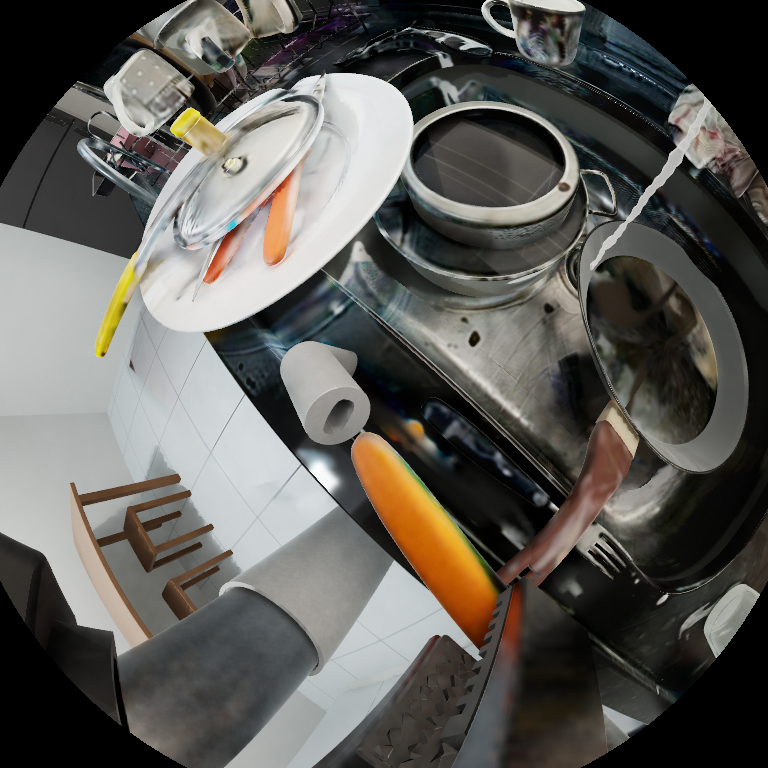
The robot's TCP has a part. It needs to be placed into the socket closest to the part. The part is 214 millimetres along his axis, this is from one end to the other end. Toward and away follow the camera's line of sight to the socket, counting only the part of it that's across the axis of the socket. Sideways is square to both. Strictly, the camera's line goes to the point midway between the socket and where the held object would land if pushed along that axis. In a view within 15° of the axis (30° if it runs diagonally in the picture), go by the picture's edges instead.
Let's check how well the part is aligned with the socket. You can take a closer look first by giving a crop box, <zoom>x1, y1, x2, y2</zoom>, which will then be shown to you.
<zoom>250, 310, 480, 540</zoom>
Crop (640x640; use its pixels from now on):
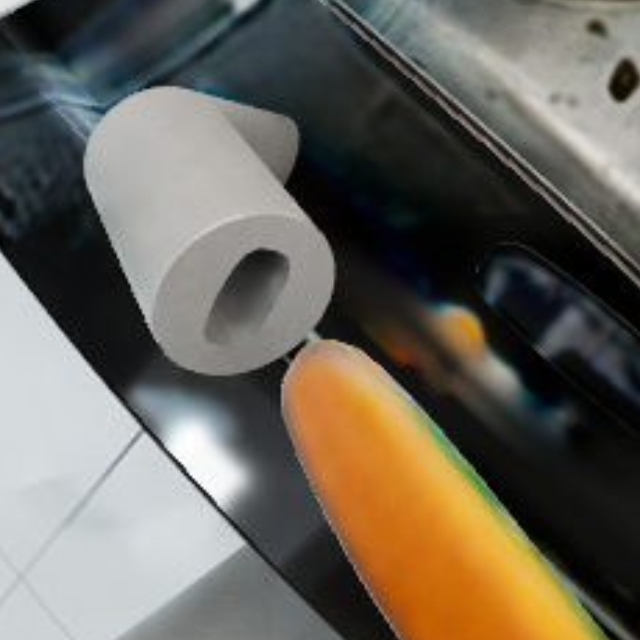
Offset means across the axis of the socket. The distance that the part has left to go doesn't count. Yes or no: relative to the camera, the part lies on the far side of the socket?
No
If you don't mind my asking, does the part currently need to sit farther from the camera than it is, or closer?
farther
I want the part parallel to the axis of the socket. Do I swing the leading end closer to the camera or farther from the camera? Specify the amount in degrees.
closer, 1°
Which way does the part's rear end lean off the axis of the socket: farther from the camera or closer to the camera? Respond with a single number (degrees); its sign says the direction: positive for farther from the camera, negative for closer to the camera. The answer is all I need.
-1
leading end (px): [307, 365]
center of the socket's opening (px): [247, 299]
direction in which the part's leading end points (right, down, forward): [-0.47, -0.49, 0.74]
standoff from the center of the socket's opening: 22.2 mm
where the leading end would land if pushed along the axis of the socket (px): [242, 268]
